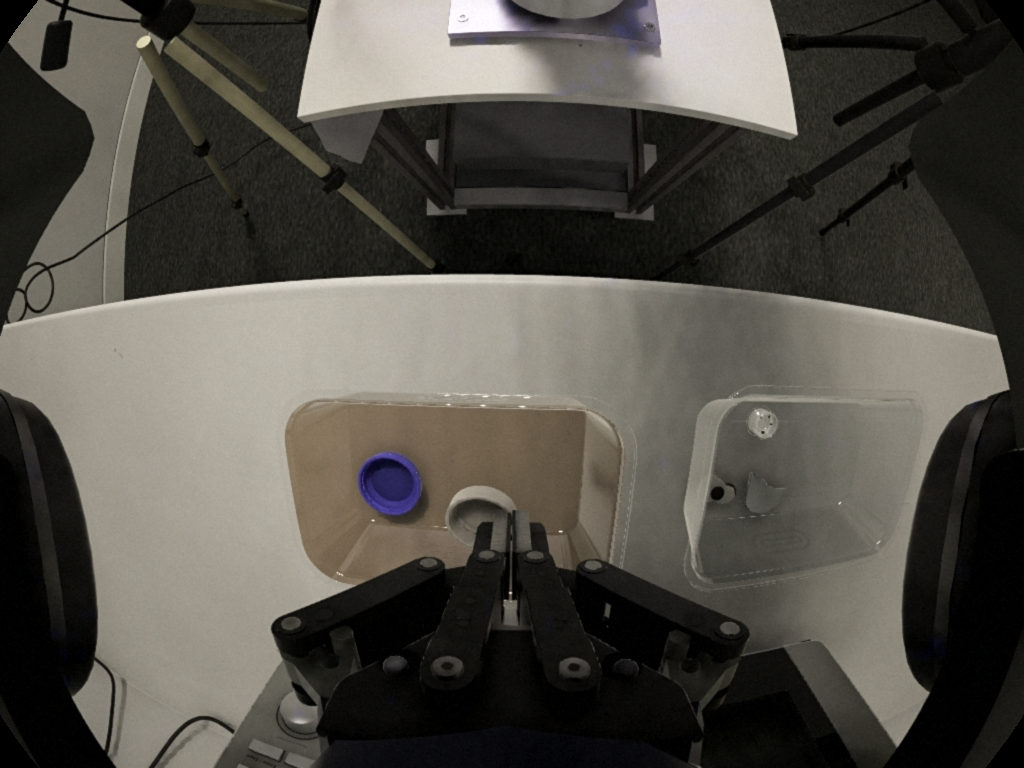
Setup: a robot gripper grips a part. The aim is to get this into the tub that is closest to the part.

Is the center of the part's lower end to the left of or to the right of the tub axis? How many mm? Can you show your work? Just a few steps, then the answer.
Leading end at [483, 512], tub at [443, 512]
Gap along the axis ≈ 6.8 mm
Pushed straight in, it lands at [485, 505]
Its miss has a component of 37.5 px to the right
Scale that way ≈ 2.17 px/mm
Offset = 37.5 / 2.17 = 17.3 mm
Final answer: right, 17.3 mm

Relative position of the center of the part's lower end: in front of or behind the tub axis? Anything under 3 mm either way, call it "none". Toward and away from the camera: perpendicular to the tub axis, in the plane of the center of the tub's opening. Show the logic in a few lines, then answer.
Leading end at [483, 512], tub at [443, 512]
Gap along the axis ≈ 6.8 mm
Pushed straight in, it lands at [485, 505]
Its miss has a component of 19.2 px toward the viewer
Scale that way ≈ 1.87 px/mm
Offset = 19.2 / 1.87 = 10.3 mm
Final answer: in front

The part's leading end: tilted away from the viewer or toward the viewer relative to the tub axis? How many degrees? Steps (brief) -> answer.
If it were straight, the part would be seen about 29° from end-on
It's seen about 41° from end-on
Its rear end leans 41 - 29 = 12° away from the viewer, so its leading end points toward the viewer
Final answer: toward, 12 degrees

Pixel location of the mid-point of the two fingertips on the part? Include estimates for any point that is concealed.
[511, 530]

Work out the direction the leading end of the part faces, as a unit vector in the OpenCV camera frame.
[0.10, -0.37, 0.92]

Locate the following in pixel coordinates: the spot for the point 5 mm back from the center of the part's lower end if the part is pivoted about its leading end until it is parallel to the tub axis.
[482, 518]
